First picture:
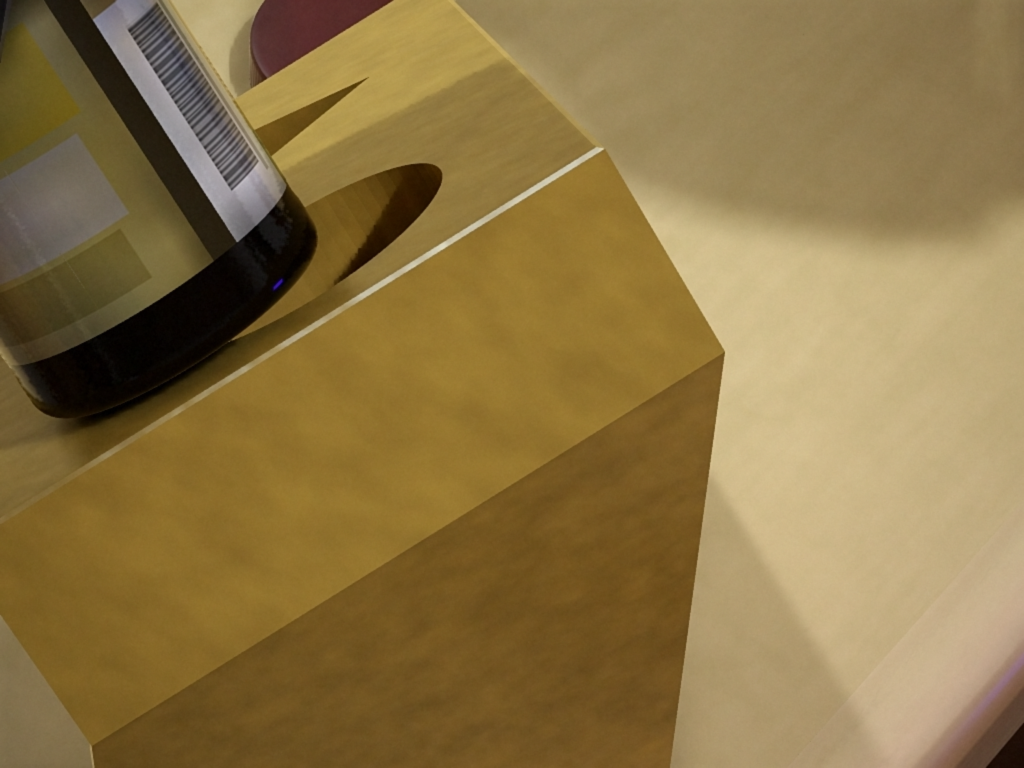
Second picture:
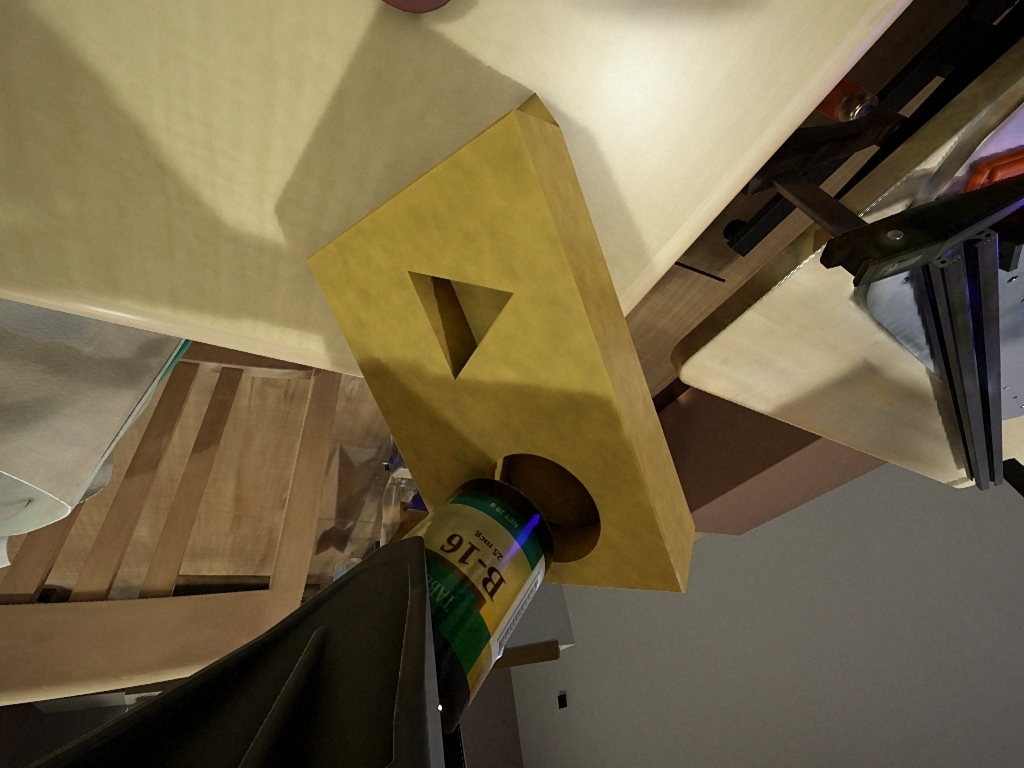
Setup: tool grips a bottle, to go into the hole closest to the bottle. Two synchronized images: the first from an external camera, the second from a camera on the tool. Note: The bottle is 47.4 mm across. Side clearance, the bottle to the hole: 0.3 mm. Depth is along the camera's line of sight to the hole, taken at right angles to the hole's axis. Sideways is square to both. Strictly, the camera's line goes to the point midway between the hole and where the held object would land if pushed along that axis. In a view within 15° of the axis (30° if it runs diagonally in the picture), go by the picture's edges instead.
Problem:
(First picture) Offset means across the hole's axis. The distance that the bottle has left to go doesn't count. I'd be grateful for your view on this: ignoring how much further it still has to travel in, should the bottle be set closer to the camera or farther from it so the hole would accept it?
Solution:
farther

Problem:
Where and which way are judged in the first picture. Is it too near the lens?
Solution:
Yes

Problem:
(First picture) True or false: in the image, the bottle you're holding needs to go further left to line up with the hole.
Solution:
False

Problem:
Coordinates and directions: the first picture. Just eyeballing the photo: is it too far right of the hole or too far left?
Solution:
It's too far left.

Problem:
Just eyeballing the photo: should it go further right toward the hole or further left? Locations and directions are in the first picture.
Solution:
It should go further right.

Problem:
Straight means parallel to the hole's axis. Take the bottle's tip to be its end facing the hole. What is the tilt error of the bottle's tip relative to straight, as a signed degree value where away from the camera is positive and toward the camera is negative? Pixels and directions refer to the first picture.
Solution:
-2°

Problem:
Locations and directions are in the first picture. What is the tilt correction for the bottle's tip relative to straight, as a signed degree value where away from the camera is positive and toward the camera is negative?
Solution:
+2°
